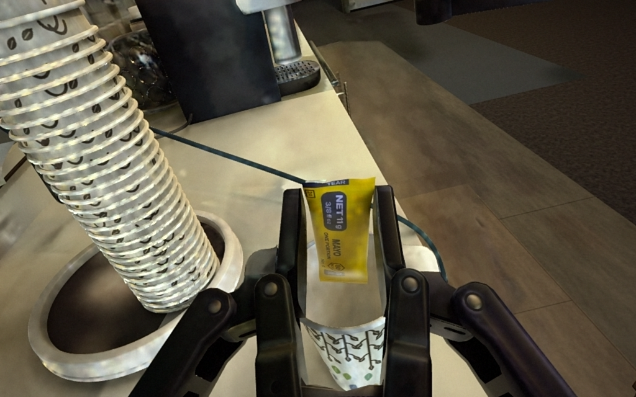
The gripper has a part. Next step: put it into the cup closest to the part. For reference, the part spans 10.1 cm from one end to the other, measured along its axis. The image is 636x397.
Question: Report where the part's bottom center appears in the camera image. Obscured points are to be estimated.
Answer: (343, 282)
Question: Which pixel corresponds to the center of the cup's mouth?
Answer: (345, 273)
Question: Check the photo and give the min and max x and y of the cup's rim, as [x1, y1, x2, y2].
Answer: [286, 232, 407, 327]
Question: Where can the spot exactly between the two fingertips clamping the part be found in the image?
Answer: (338, 199)
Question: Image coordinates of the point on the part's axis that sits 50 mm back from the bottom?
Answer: (341, 241)
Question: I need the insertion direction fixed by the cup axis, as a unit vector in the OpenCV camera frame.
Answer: [0.18, 0.79, 0.58]
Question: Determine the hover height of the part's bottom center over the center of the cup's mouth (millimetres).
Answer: 12 mm
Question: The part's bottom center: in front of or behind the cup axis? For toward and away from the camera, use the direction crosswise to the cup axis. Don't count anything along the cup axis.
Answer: In front
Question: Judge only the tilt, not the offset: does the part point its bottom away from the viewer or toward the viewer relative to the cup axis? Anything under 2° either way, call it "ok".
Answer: Away
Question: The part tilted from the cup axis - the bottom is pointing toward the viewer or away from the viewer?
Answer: Away
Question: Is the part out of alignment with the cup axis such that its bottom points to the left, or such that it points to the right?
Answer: Left
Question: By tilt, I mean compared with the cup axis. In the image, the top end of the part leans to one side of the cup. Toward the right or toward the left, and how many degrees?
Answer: Toward the right, 4°
